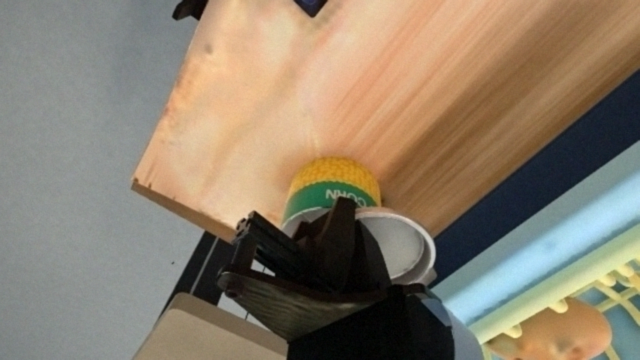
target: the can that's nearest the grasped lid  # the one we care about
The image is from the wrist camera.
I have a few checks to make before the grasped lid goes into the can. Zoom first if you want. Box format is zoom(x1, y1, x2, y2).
zoom(240, 30, 570, 360)
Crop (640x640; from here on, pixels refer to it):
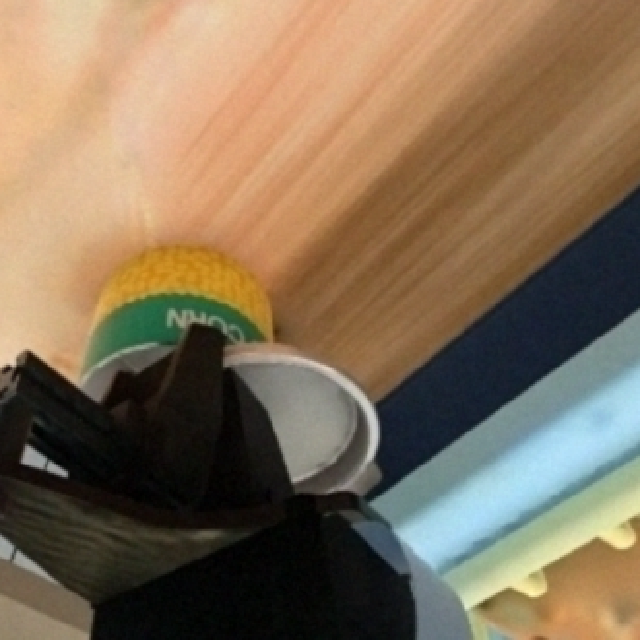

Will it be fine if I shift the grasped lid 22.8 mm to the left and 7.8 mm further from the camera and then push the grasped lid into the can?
No. Tilt the grasped lid's tail end 2.6° nearer to the camera, pivoting on its leading end. Then make that move, and slide it straight in.
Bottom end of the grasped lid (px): [255, 418]
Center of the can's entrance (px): [173, 426]
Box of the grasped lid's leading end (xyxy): [156, 341, 358, 483]
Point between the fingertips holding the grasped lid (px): [192, 368]
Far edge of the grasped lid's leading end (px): [250, 483]
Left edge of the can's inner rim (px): [73, 422]
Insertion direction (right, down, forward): [0.09, -0.55, 0.83]
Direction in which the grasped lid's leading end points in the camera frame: [0.06, -0.59, 0.81]
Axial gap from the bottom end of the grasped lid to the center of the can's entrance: 3.4 mm
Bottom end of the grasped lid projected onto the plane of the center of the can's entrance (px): [255, 409]
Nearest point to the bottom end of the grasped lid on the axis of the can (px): [172, 435]
